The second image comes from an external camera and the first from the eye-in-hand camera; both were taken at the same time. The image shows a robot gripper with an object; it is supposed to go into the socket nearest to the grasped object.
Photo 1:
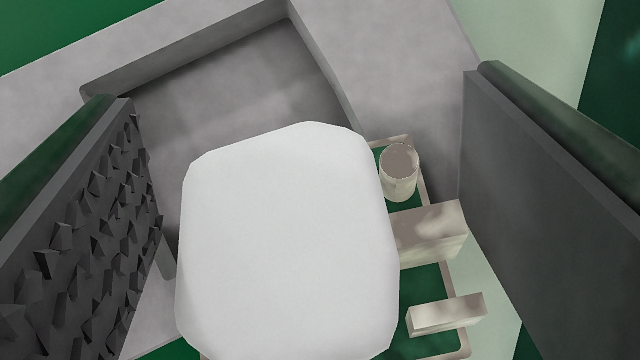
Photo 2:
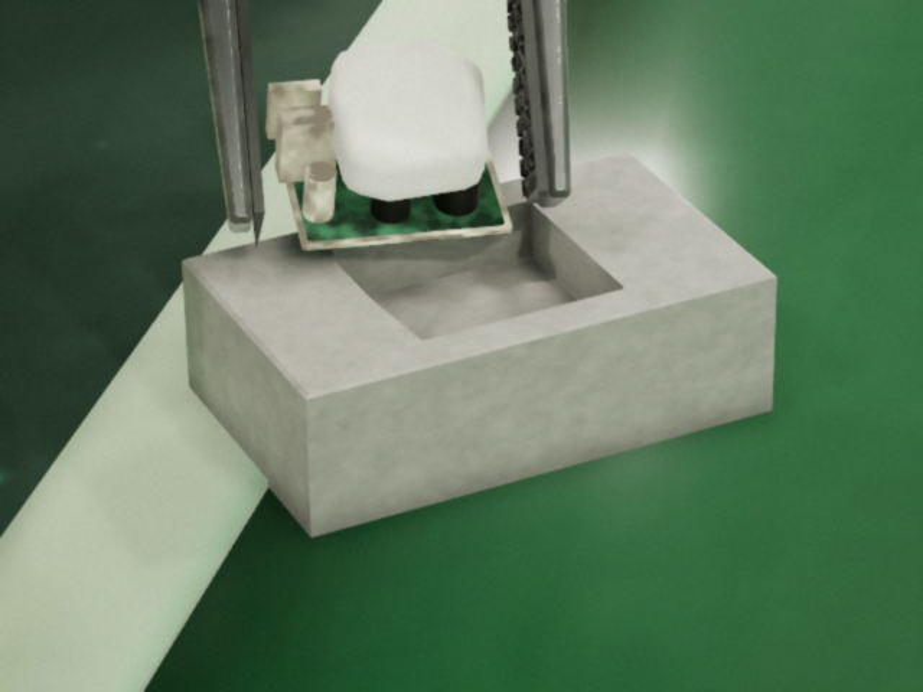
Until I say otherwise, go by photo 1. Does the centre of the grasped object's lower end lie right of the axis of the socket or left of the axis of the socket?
right

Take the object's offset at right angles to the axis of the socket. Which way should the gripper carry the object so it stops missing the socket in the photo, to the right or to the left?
It should carry it to the left.

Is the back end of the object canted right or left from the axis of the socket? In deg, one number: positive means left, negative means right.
5

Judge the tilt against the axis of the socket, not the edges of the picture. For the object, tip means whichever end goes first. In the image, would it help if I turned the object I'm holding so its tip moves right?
No

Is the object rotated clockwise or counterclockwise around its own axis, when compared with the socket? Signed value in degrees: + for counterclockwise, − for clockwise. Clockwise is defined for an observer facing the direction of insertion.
-14

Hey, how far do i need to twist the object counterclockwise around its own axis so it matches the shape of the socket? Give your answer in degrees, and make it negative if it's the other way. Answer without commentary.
14

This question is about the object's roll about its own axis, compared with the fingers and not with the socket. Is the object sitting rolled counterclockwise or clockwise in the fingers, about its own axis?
counterclockwise

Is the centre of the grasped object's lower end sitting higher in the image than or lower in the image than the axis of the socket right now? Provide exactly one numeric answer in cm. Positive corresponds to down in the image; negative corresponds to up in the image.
2.36

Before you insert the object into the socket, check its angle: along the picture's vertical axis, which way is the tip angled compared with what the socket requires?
Down
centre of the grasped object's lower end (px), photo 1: (320, 263)
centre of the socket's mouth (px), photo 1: (230, 131)
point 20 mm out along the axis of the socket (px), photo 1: (207, 107)
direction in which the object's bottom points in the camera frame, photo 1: [0.10, 0.36, 0.93]
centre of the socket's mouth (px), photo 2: (473, 269)
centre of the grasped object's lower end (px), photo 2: (385, 176)
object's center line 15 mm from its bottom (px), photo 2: (390, 119)
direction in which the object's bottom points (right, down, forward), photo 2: [-0.08, 0.69, 0.72]
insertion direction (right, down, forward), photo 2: [0.01, 0.86, 0.50]
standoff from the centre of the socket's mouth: 0.79 cm
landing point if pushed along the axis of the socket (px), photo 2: (386, 212)
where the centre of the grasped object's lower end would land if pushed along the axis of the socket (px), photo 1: (321, 261)

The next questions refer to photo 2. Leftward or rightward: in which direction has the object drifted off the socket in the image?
Leftward

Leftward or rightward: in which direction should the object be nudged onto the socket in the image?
Rightward
